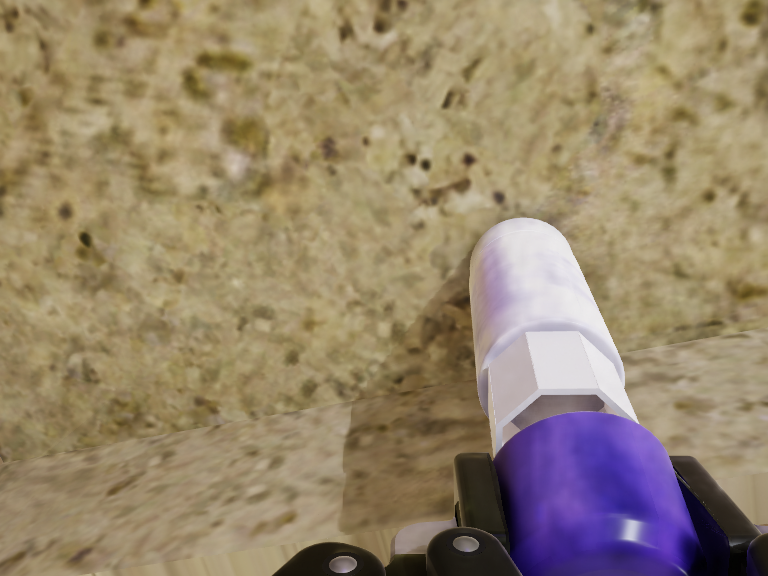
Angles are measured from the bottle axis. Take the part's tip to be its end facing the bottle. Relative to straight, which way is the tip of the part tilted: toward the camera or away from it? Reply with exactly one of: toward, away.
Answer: toward
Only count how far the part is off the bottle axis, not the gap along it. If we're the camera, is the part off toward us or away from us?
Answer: away from us
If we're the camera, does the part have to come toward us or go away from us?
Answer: toward us
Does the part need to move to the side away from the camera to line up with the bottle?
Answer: No
